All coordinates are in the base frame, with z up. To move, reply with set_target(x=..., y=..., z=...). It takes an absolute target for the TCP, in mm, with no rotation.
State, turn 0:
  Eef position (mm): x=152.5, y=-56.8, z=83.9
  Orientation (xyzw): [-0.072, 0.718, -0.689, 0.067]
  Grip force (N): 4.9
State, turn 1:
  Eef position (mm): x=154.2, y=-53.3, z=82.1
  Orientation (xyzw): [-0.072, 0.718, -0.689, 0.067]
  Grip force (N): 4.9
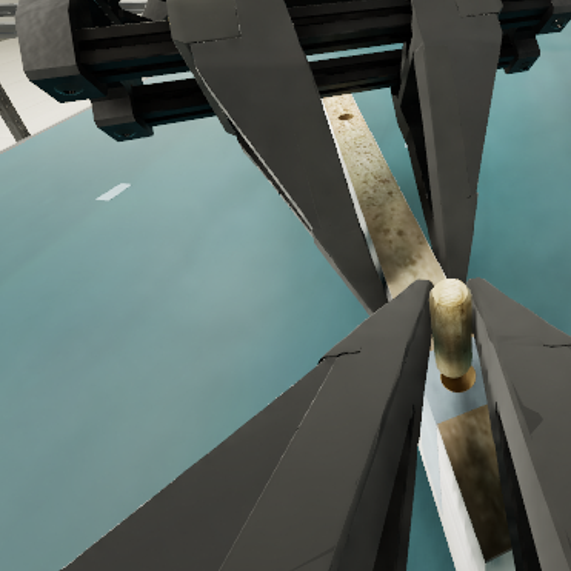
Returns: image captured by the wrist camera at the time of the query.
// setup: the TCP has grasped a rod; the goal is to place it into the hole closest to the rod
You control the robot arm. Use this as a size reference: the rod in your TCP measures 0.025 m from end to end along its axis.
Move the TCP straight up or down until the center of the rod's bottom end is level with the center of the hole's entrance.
set_target(x=154.2, y=-53.3, z=77.3)
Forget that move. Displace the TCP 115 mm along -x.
set_target(x=39.2, y=-53.3, z=82.1)
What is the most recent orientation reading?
[-0.072, 0.718, -0.689, 0.067]
